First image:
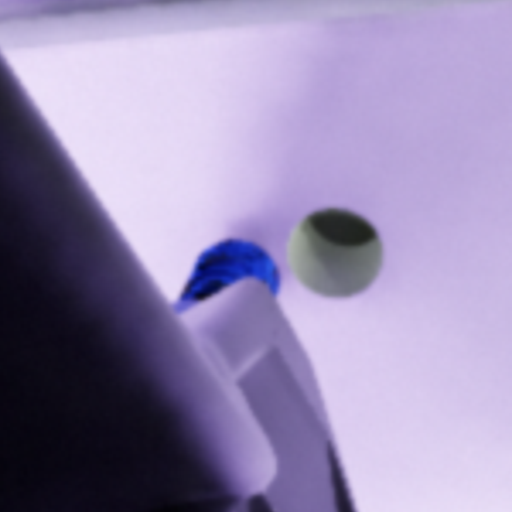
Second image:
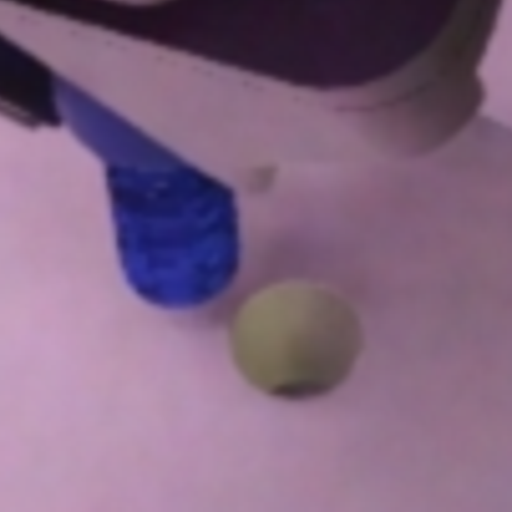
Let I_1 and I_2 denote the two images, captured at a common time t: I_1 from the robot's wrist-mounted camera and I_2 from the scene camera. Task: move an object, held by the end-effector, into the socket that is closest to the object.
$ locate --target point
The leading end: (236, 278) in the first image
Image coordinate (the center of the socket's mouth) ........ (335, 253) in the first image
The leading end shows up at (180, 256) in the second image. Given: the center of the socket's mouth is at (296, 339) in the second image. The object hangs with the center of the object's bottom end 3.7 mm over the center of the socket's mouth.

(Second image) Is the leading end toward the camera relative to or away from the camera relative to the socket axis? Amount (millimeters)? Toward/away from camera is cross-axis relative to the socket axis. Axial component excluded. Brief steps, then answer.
The second image: leading end at (180, 256), socket at (296, 339)
The first image: leading end at (236, 278), socket at (335, 253)
Let g be the gap along the axis, d the offset away from the second image's camera, and s the offset to the right in the second image
s ≈ -7.4 mm
In the second image it looks 6.2 mm out along the axis: 0.5 g + 0.87 d + 0.03 s = 6.2
In the first image it looks 4.7 mm out along the axis: 0.37 g - 0.49 d - 0.79 s = 4.7
Solving: g = 3.8 mm, d = 5.2 mm
So: Away, 5.2 mm

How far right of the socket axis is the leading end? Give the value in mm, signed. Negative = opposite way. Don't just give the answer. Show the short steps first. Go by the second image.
Leading end at (180, 256), socket at (296, 339)
Gap along the axis ≈ 3.7 mm
Pushed straight in, it lands at (184, 284)
Its miss has a component of 106.6 px left
Scale that way ≈ 14.45 px/mm
Offset = 106.6 / 14.45 = 7.4 mm
So: -7.4

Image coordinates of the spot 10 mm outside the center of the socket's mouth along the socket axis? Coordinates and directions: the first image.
(324, 293)

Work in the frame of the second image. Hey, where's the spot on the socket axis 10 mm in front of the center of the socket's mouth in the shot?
(291, 262)

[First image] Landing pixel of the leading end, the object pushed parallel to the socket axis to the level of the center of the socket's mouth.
(242, 264)

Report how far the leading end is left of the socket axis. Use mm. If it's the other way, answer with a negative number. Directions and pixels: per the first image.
8.0

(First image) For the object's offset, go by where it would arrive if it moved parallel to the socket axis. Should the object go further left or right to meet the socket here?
right
